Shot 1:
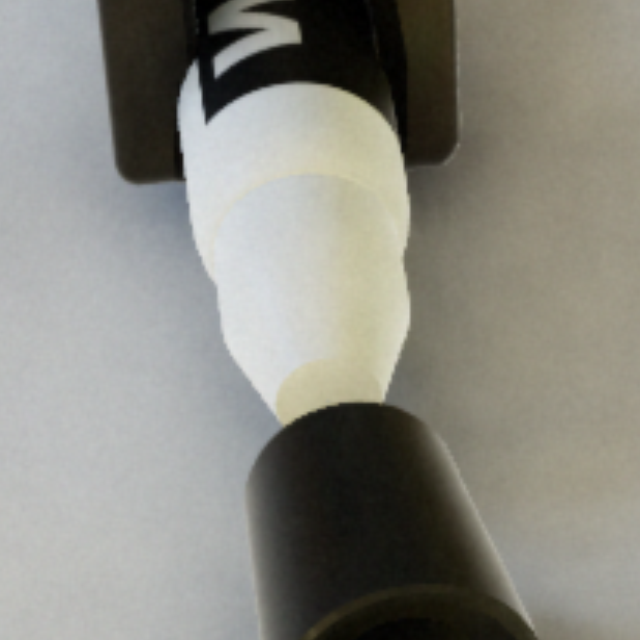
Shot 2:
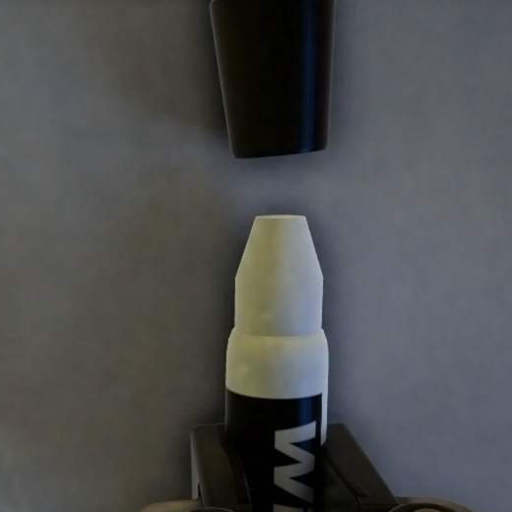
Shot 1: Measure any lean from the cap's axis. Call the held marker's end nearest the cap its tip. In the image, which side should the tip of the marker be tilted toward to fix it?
Right

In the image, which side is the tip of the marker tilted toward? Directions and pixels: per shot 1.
Left
